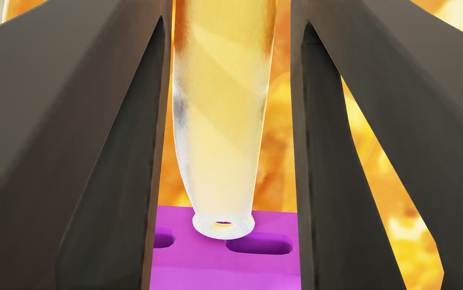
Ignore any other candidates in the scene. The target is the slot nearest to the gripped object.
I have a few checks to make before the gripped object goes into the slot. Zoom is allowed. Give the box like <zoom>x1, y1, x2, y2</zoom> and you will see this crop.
<zoom>90, 40, 320, 270</zoom>
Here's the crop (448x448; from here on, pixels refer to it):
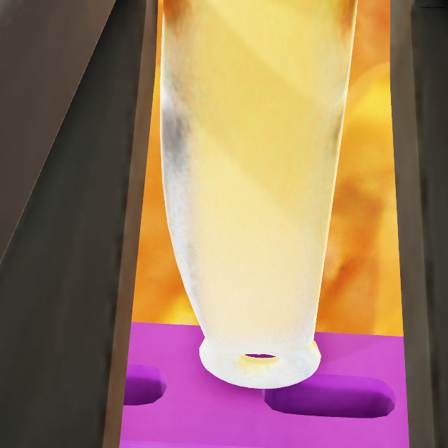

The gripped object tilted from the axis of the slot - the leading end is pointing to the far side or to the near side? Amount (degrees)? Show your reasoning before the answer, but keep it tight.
If it were straight, the gripped object would be seen about 37° from end-on
It's seen about 26° from end-on
Its tail end leans 37 - 26 = 11° to the near side, so its leading end points to the far side
Final answer: 11° to the far side
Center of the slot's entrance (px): [329, 395]
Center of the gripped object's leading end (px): [259, 381]
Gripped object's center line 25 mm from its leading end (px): [260, 315]
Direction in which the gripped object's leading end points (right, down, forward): [-0.02, 0.63, 0.77]
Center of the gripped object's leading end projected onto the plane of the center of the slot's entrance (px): [259, 392]
